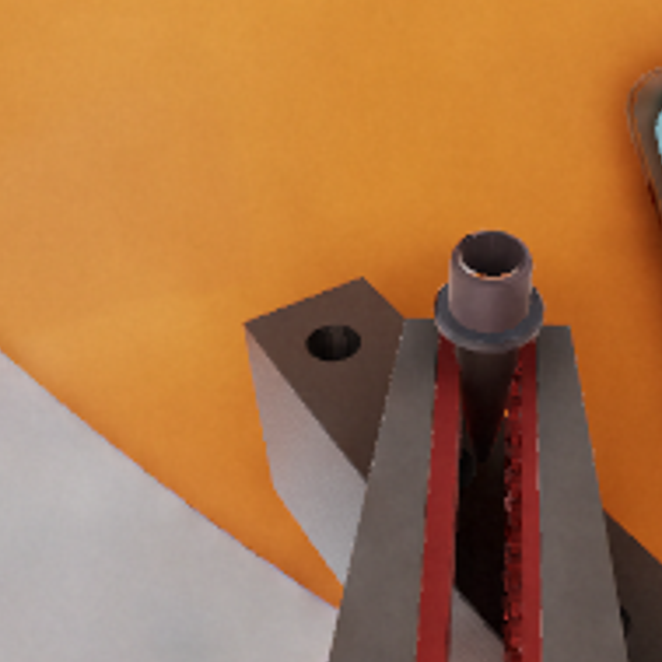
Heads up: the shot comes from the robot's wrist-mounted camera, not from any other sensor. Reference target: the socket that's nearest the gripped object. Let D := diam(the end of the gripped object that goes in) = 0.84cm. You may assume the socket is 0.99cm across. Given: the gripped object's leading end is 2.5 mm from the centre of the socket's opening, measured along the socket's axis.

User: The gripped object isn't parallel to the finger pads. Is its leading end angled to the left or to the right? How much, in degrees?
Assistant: 0°
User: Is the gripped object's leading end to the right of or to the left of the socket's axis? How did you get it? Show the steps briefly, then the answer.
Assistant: Leading end at (481, 456), socket at (444, 467)
Gap along the axis ≈ 2.5 mm
Pushed straight in, it lands at (481, 467)
Its miss has a component of 36.3 px to the right
Scale that way ≈ 6.5 px/mm
Offset = 36.3 / 6.5 = 5.6 mm
=> Right
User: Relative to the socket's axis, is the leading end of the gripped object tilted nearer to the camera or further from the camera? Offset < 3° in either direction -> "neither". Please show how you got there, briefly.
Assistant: If it were straight, the gripped object would be seen about 41° from end-on
It's seen about 34° from end-on
Its tail end leans 41 - 34 = 7° nearer to the camera, so its leading end points further from the camera
=> Further
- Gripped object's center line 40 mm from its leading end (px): (491, 265)
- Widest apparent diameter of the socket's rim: 65 px
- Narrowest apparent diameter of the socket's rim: 49 px
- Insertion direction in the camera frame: [-0.04, 0.82, 0.57]
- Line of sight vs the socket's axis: 40°
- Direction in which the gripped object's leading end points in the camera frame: [-0.03, 0.74, 0.67]
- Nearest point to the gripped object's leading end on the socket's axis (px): (445, 457)
